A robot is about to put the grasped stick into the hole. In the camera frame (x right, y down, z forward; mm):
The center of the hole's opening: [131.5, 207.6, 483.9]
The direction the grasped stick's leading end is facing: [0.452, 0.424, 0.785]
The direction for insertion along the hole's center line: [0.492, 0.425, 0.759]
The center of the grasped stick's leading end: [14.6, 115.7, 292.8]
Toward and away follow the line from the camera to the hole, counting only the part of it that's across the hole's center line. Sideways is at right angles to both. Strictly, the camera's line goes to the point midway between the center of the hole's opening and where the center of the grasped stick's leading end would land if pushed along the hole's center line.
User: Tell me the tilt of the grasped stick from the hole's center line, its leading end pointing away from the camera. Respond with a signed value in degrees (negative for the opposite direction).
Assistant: 3

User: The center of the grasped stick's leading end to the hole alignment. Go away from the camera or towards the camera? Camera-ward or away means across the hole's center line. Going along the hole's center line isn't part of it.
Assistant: Away

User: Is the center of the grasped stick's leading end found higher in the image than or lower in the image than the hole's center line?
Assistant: Lower
